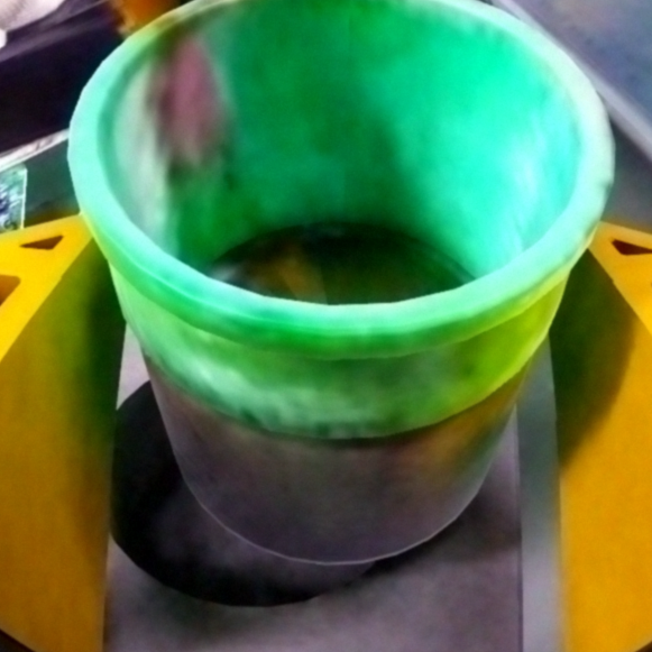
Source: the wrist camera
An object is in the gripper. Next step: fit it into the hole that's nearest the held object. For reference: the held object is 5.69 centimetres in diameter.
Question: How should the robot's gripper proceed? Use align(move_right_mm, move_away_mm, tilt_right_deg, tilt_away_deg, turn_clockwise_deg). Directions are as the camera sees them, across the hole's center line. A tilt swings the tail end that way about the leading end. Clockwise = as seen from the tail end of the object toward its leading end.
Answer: align(-14.5, -3.7, 1, 10, 0)

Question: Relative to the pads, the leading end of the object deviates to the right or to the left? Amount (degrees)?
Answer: 0.3° left

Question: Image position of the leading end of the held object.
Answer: (334, 415)

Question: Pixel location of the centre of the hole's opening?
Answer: (253, 463)

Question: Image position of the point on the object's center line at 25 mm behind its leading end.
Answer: (336, 342)

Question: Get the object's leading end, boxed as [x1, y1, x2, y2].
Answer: [171, 290, 495, 565]

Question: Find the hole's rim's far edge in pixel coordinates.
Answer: (256, 349)

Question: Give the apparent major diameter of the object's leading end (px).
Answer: 324

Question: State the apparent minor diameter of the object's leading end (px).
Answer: 275

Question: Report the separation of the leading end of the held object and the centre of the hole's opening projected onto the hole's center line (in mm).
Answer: 10

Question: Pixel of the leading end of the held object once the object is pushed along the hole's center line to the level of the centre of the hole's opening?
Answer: (332, 446)
